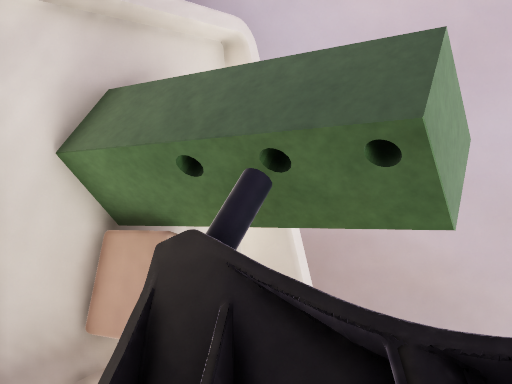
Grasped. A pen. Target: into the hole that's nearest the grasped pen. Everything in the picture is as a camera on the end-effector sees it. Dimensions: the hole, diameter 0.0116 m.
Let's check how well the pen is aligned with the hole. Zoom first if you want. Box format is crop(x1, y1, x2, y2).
crop(160, 70, 360, 270)
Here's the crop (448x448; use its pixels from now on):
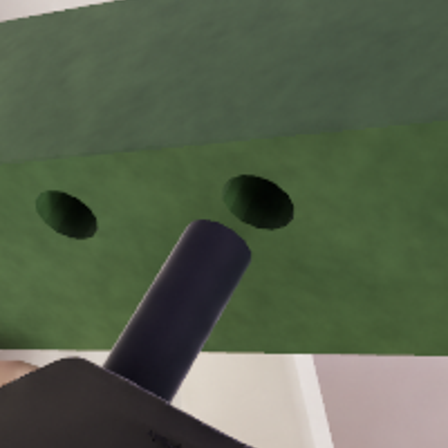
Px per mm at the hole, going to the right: 6.6
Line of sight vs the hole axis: 50.3 deg
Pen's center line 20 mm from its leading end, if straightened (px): (163, 357)
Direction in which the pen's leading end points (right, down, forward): [0.43, -0.75, 0.50]
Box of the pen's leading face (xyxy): [186, 219, 251, 268]
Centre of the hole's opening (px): (257, 202)
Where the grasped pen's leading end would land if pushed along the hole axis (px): (260, 160)
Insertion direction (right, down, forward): [0.35, -0.73, 0.58]
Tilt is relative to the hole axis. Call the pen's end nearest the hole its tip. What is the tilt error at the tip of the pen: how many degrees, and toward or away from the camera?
5.5° toward the camera
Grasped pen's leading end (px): (218, 244)
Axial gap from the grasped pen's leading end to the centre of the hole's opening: 17 mm
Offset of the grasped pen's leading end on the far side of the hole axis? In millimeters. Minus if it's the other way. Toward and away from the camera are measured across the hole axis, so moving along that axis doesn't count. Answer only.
-9
